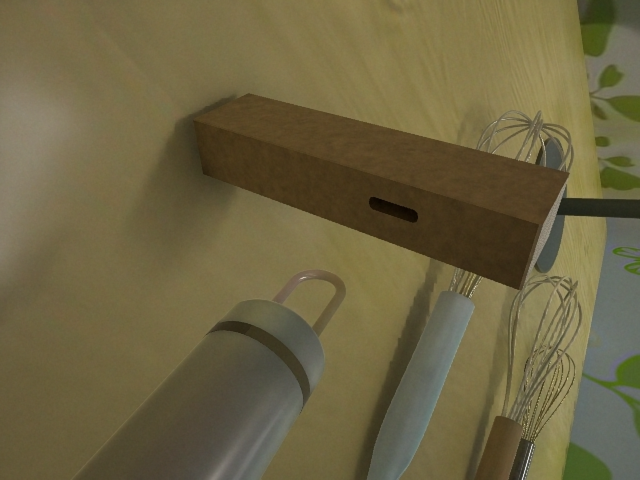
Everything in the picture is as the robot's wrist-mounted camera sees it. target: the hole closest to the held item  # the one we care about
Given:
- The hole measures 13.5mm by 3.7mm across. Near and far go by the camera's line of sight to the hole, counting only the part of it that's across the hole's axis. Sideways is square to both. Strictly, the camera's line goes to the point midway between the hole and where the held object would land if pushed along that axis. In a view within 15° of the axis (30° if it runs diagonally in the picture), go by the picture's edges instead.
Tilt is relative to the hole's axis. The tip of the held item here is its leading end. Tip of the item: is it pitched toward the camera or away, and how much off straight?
Away, 7°
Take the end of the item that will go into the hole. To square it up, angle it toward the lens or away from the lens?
Toward the lens
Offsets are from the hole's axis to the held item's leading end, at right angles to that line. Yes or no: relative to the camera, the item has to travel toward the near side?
No
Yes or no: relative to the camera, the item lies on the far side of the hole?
No
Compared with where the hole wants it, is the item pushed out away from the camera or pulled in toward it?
Pulled in
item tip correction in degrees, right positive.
5
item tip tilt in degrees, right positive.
-5
